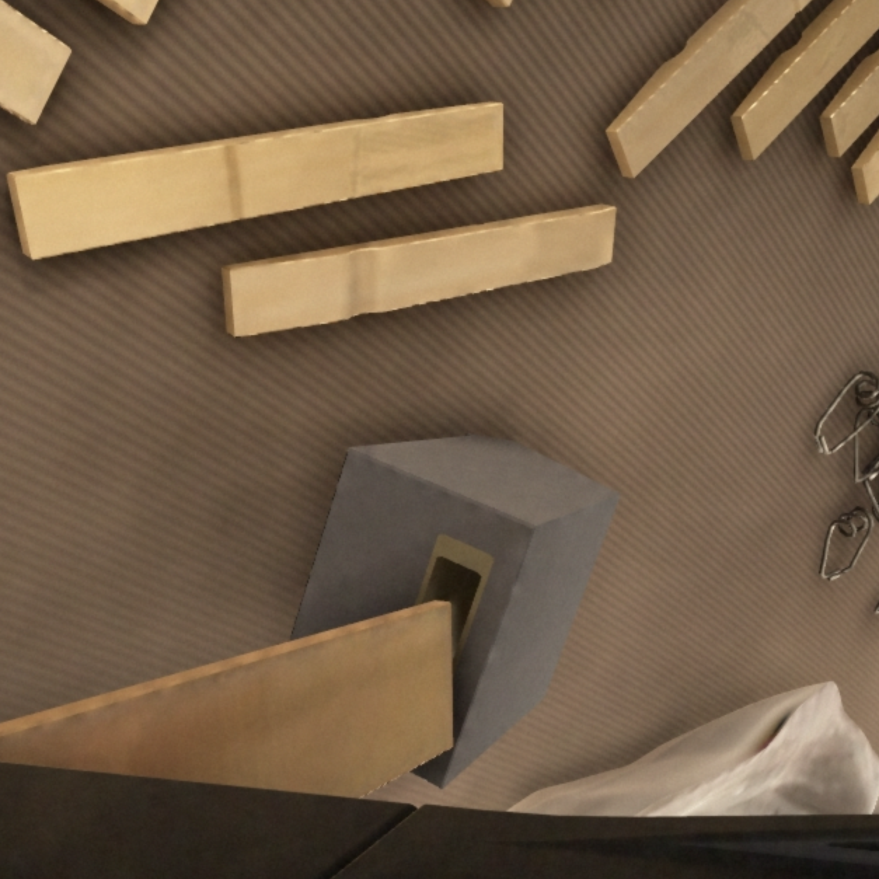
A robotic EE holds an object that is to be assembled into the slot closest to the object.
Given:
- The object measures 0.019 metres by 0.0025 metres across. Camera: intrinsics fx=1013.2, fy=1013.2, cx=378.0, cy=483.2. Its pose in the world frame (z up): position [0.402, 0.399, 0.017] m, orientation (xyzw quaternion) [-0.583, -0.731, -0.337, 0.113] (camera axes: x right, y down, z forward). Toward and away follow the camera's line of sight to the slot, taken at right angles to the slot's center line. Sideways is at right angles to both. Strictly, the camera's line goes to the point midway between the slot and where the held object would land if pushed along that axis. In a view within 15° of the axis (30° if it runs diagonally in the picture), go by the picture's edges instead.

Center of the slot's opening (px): (432, 643)
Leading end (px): (443, 674)
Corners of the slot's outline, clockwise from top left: (437, 554), (482, 574), (428, 730), (386, 708)
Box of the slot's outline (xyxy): [386, 554, 482, 730]
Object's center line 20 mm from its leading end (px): (357, 709)
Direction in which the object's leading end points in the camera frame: [0.53, -0.04, 0.84]
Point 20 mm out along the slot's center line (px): (364, 681)
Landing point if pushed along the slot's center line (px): (453, 667)
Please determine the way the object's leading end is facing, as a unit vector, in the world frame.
[0.00, 0.94, -0.35]
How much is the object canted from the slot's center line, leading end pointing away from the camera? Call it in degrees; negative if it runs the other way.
-4
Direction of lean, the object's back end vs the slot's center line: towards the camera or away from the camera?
Away
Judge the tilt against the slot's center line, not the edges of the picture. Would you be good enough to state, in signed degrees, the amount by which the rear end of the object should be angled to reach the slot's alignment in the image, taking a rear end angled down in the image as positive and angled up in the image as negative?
+5°
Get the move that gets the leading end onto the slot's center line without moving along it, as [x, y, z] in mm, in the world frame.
[-1.7, -1.7, -3.4]
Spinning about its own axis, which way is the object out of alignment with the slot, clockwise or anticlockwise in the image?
It's out anticlockwise.
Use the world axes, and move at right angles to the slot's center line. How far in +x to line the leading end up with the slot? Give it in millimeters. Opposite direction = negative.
-2
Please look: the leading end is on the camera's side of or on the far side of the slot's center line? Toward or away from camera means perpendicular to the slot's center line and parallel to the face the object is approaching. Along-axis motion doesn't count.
Camera's side
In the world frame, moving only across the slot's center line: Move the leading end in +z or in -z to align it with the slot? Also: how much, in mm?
3 mm -z
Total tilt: 6°
